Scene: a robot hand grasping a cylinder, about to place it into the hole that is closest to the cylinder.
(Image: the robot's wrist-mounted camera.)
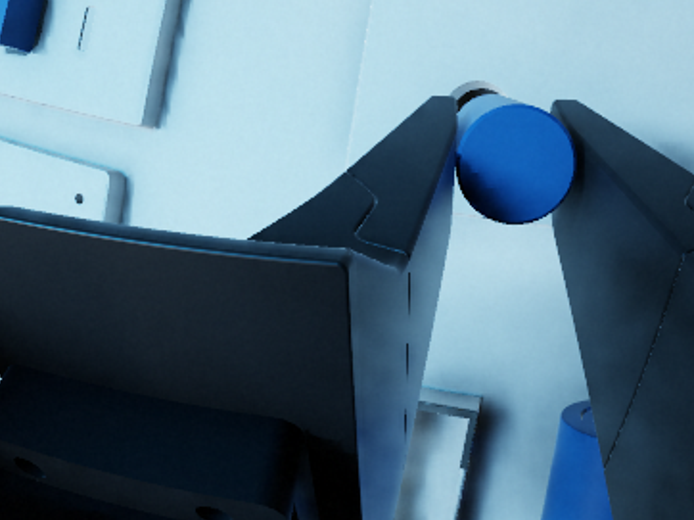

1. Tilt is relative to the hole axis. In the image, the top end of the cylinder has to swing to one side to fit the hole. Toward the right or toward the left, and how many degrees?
Toward the left, 7°
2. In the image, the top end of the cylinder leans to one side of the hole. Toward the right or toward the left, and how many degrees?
Toward the right, 7°
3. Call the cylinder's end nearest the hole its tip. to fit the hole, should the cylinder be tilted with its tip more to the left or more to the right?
right
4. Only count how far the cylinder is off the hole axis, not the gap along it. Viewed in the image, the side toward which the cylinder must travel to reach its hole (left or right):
Left
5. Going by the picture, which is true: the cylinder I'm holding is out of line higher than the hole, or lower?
lower
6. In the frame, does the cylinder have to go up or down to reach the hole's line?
It has to go up in the frame.
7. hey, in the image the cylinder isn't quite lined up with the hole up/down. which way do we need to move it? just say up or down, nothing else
up
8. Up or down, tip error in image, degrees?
Up 9°
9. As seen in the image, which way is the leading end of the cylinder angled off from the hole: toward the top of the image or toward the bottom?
top
